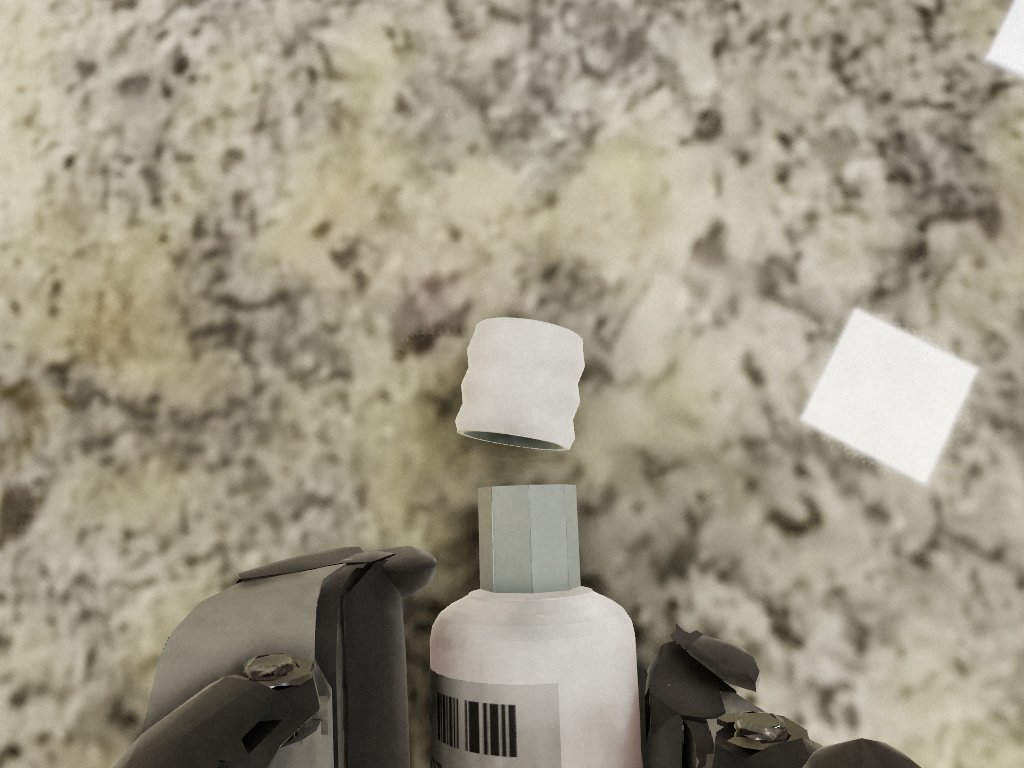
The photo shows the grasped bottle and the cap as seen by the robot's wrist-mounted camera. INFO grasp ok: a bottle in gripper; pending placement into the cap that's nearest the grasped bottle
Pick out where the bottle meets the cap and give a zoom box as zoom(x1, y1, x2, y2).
zoom(290, 268, 790, 768)
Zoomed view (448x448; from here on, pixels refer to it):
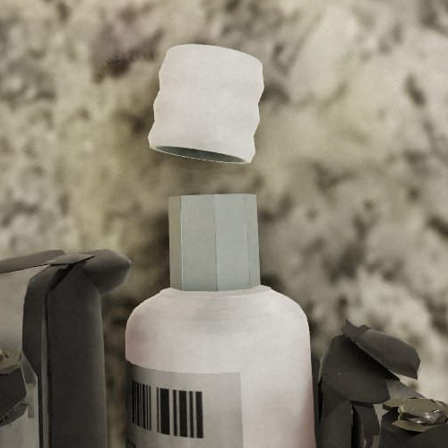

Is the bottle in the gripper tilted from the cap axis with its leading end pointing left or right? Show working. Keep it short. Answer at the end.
Leading end at (212, 195)
30 mm back along its center line: (218, 368)
If it were straight, that would be at (187, 366)
The difference has a component of 31.1 px right
At about 5.69 px/mm, that's 31.1 / 5.69 = 5.5 mm
Its tail end leans asin(5.5 / 30) = 11° that way, so its leading end points left
So: Left

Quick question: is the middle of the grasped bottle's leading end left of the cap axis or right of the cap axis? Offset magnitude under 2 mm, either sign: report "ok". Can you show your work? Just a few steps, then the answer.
Leading end at (212, 195), cap at (200, 154)
Gap along the axis ≈ 7.6 mm
Pushed straight in, it lands at (218, 155)
Its miss has a component of 18.1 px right
Scale that way ≈ 5.26 px/mm
Offset = 18.1 / 5.26 = 3.4 mm
So: Right
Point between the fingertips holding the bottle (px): (218, 383)
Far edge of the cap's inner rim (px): (200, 159)
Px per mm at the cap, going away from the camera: 0.5
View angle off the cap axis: 84 degrees
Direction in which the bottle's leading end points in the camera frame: [-0.03, -0.98, 0.18]
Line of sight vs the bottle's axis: 88 degrees
